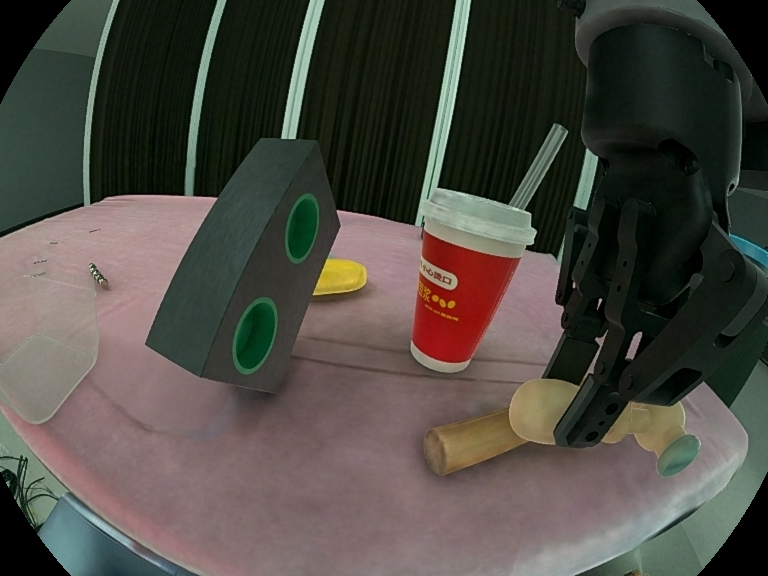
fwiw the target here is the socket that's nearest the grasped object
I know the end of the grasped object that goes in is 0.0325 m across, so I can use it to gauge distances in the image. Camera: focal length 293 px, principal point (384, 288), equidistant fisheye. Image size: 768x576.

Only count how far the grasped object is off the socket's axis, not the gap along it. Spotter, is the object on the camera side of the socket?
No
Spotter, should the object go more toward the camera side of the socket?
Yes
